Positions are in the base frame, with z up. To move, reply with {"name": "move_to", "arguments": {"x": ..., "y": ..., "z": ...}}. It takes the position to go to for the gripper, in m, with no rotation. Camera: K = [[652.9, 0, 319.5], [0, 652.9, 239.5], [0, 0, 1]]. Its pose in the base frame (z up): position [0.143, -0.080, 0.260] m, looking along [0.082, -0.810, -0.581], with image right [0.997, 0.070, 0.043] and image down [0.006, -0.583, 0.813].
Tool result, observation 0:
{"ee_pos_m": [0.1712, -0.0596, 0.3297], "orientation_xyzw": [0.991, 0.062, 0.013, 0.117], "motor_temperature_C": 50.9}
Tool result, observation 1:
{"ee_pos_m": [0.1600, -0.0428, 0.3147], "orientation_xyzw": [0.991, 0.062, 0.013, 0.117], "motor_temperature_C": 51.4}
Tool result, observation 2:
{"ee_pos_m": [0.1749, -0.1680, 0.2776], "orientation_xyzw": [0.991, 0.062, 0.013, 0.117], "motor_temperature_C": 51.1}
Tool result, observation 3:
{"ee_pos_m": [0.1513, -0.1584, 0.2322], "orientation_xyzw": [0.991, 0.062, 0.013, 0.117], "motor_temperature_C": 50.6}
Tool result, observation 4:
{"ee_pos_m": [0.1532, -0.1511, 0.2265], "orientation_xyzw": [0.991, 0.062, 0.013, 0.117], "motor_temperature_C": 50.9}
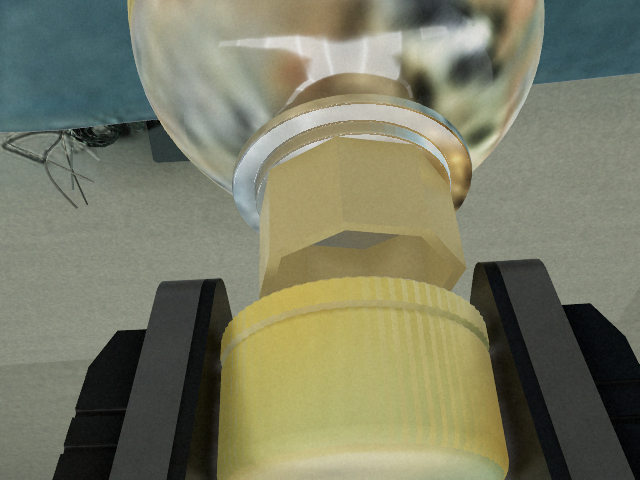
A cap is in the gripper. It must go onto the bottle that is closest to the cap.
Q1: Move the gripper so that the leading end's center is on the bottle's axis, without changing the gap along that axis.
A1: {"name": "move_to", "arguments": {"x": 0.1544, "y": -0.1491, "z": 0.2265}}
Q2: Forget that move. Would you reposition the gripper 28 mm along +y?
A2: {"name": "move_to", "arguments": {"x": 0.1532, "y": -0.1231, "z": 0.2265}}
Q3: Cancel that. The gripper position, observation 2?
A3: [0.1749, -0.1680, 0.2776]
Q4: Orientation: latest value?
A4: [0.991, 0.062, 0.013, 0.117]
